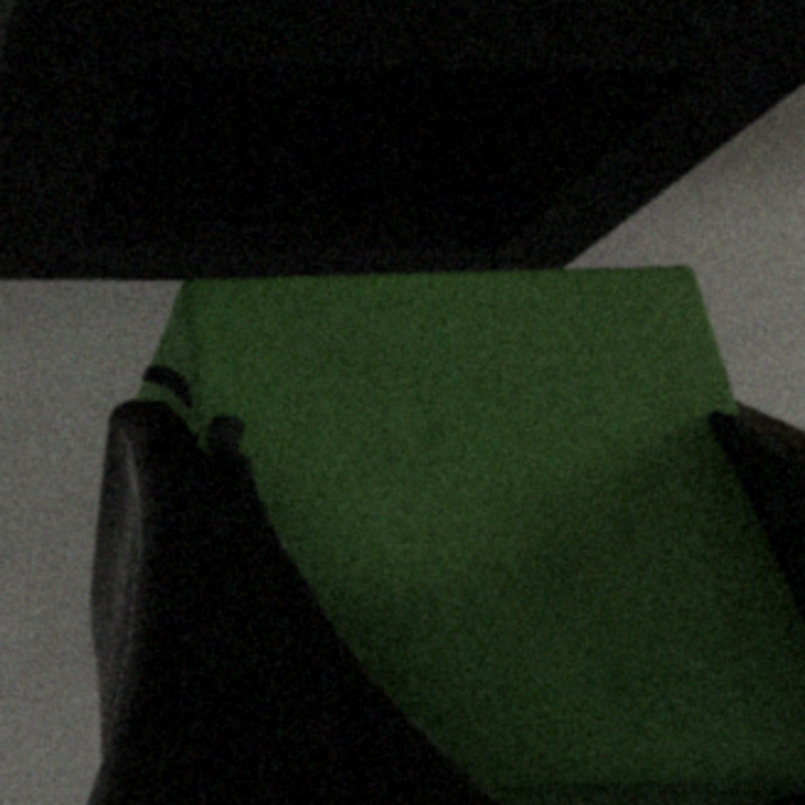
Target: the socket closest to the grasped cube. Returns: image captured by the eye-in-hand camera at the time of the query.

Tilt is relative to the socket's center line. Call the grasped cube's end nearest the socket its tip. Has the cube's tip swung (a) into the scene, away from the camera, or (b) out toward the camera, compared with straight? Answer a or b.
a
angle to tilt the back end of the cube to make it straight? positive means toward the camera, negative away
-9°
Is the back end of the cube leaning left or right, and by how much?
Right, 6°
